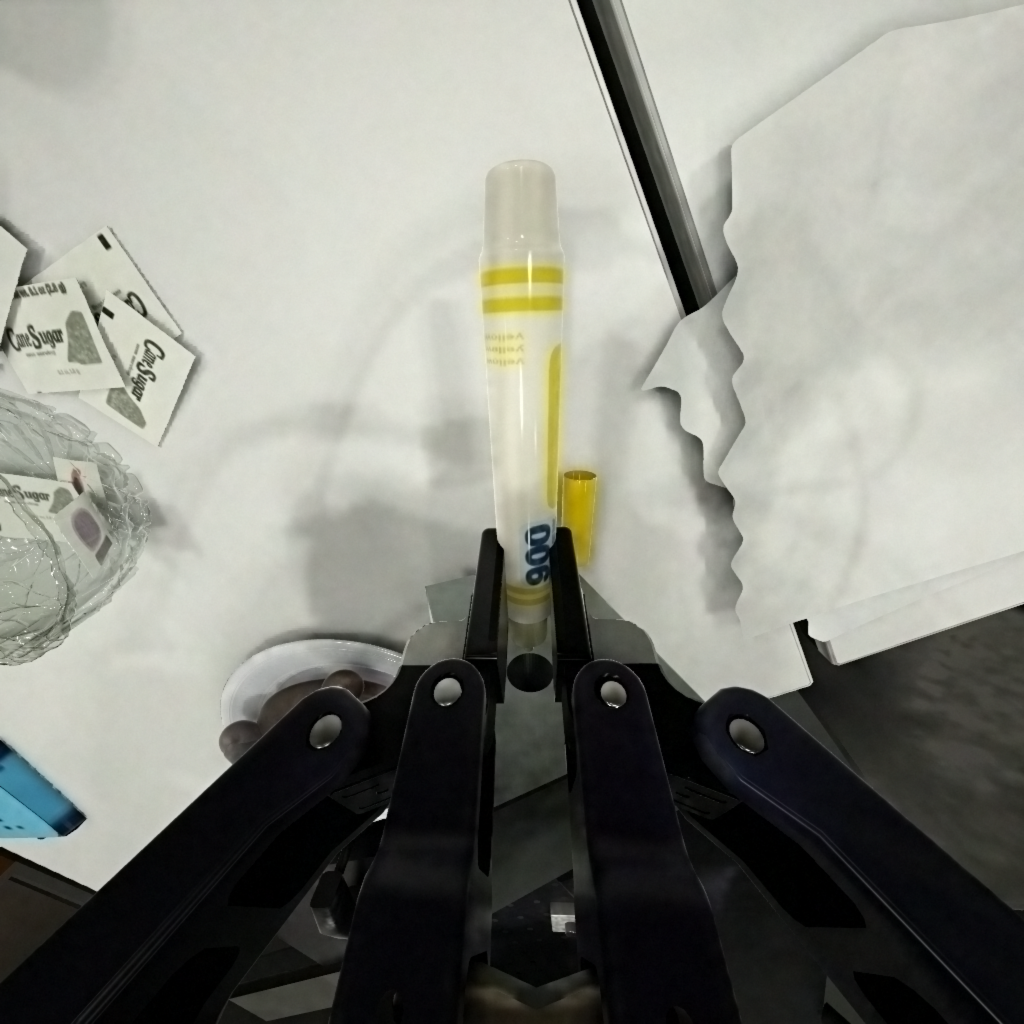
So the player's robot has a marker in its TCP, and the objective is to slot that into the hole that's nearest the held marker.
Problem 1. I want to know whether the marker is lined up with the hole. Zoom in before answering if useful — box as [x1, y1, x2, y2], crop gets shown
[390, 410, 720, 740]
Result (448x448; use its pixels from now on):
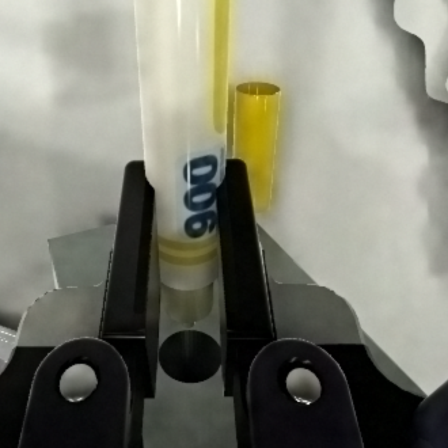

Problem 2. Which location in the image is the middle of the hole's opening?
(190, 354)

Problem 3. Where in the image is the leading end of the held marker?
(188, 325)

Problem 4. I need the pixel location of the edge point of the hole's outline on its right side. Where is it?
(222, 354)

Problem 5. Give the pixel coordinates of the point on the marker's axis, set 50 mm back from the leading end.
(184, 137)

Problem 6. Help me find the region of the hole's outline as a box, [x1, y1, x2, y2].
[158, 330, 222, 383]

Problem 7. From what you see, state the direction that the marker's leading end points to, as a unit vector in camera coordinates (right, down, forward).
[0.04, 0.88, 0.48]

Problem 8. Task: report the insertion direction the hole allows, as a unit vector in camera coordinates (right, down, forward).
[0.04, 0.91, 0.41]

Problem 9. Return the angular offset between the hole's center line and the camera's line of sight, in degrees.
41 degrees

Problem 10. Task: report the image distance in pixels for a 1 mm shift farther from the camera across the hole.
3.4

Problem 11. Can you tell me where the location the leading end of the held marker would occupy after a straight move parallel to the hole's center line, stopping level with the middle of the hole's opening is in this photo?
(188, 362)

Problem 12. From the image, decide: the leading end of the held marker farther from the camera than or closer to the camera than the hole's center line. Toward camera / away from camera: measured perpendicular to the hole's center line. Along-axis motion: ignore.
closer

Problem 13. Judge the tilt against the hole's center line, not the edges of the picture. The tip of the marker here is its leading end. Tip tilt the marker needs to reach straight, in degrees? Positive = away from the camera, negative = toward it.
-5°

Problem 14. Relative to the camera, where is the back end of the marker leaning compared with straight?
Toward the camera
